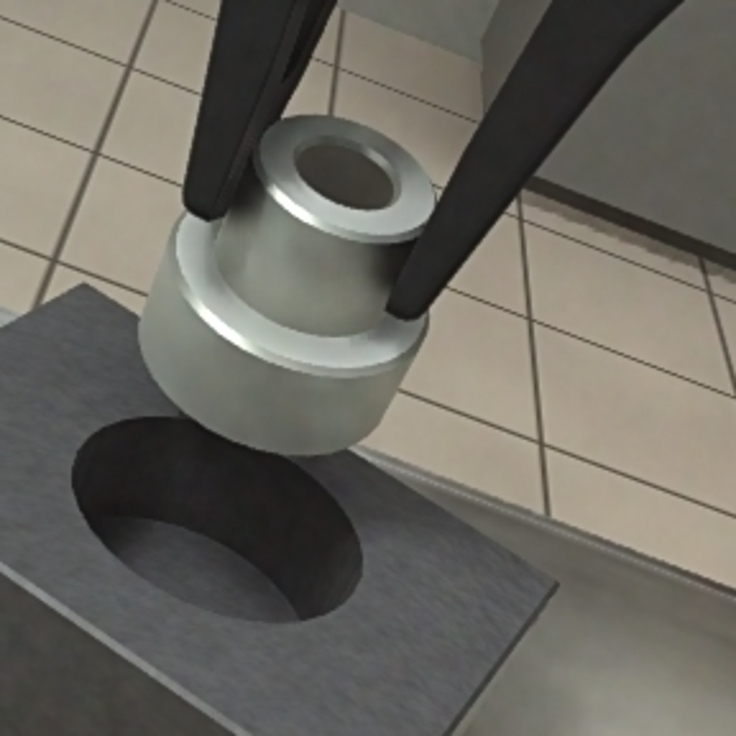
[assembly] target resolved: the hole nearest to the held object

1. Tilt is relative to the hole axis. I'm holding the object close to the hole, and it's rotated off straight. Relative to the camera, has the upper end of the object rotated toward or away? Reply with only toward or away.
toward

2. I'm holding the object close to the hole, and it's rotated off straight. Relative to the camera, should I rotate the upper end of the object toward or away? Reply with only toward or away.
away

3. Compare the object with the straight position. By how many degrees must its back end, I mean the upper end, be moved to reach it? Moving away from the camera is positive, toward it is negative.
+10°

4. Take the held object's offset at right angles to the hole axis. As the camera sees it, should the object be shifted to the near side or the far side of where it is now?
the near side

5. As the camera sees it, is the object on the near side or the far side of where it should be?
the far side
